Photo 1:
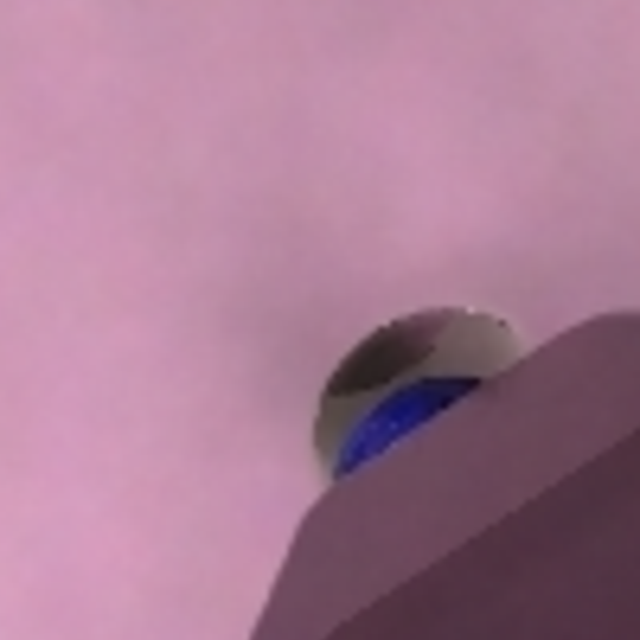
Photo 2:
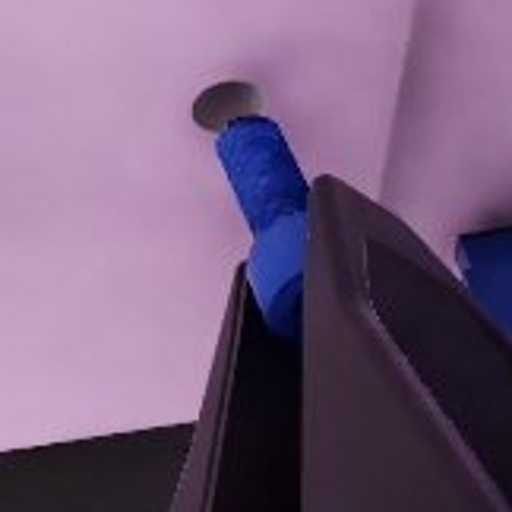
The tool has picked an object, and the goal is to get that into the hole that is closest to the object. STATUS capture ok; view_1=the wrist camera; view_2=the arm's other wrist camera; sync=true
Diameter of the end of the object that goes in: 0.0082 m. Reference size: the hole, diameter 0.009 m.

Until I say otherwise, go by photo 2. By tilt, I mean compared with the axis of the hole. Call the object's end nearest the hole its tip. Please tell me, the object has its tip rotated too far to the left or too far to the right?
Too far to the left.

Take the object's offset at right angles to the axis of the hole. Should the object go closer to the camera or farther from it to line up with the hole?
Farther

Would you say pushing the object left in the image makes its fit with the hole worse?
No

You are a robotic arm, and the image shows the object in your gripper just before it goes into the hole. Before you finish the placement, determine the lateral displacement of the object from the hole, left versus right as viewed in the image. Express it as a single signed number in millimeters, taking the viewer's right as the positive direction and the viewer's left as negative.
+1 mm

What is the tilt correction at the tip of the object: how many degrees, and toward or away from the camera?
5° toward the camera

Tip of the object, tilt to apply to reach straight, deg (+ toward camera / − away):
5°

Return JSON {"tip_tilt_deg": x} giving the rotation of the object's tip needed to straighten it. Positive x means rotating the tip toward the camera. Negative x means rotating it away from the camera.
{"tip_tilt_deg": 5}
